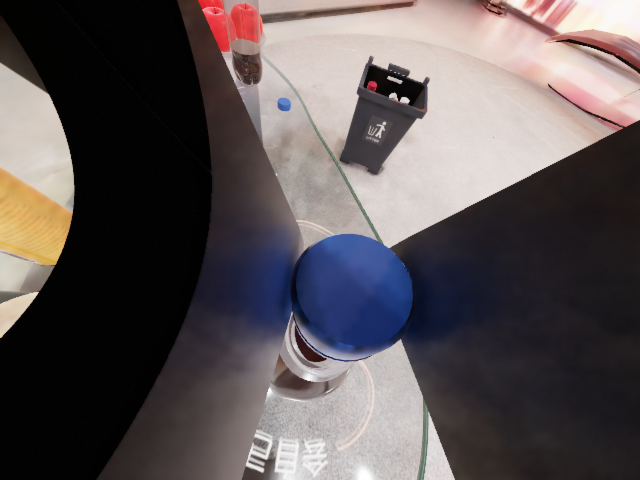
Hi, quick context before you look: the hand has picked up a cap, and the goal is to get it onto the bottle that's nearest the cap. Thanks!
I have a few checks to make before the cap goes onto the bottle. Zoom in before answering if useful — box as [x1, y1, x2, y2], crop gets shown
[250, 190, 470, 410]
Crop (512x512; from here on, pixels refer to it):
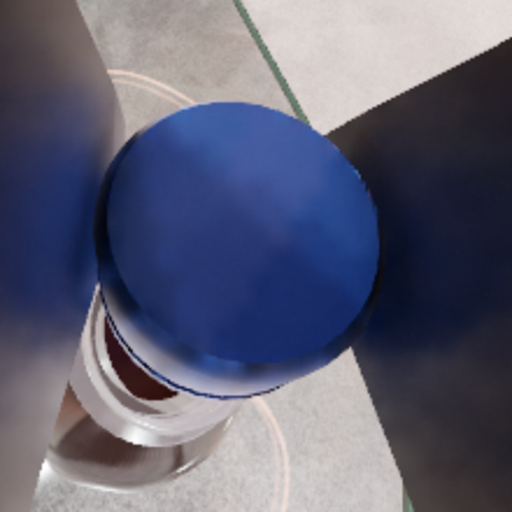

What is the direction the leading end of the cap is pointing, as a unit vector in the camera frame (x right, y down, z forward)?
[-0.05, 0.54, 0.84]

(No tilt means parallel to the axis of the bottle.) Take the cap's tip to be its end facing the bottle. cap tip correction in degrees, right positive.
-7

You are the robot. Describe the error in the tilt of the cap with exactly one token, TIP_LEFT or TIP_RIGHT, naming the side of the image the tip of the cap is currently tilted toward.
TIP_RIGHT

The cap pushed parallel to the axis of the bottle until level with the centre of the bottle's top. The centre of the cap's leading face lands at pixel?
[203, 274]

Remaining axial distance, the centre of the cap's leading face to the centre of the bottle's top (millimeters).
Can't tell exactly when looking along the axis: roughly 3 to 14 mm. A side view would help.

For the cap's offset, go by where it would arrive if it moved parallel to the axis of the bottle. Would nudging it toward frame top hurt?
Yes

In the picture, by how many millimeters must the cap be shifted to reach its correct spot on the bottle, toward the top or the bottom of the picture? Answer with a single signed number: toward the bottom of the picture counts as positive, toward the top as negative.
+6.6 mm

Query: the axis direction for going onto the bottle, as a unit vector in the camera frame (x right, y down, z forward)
[-0.17, 0.44, 0.88]

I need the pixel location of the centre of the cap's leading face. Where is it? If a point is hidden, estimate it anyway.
[215, 266]

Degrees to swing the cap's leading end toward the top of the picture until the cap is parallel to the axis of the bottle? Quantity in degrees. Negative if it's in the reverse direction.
+6

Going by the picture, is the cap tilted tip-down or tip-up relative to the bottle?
tip-down

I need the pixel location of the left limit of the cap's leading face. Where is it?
[98, 267]
